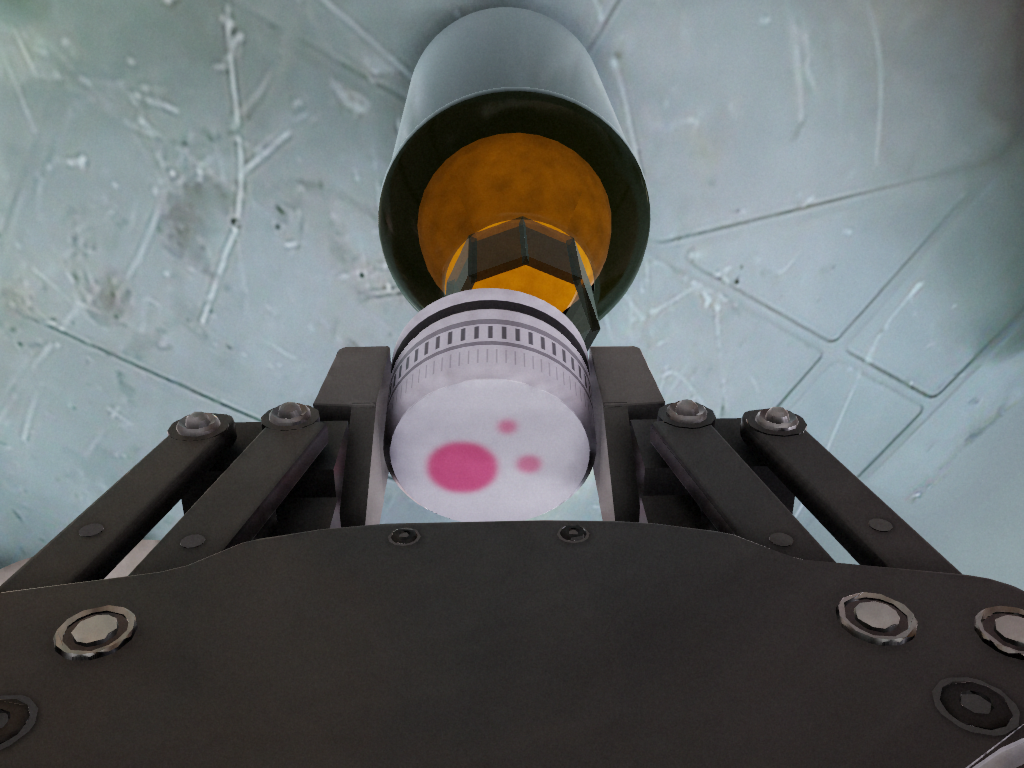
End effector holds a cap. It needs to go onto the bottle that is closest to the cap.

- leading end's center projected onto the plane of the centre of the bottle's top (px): [490, 346]

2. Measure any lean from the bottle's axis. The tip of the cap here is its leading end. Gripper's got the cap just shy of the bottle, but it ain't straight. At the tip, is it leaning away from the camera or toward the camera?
Toward
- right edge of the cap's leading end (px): [589, 366]
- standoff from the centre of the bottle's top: 7 mm

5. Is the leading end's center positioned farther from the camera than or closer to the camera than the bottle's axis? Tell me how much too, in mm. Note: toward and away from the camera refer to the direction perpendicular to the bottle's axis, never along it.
3 mm farther

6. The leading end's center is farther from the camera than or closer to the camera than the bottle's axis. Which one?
farther
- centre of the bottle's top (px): [522, 326]
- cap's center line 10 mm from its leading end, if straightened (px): [491, 408]
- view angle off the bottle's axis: 29 degrees
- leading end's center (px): [490, 370]
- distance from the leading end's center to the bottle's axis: 6 mm
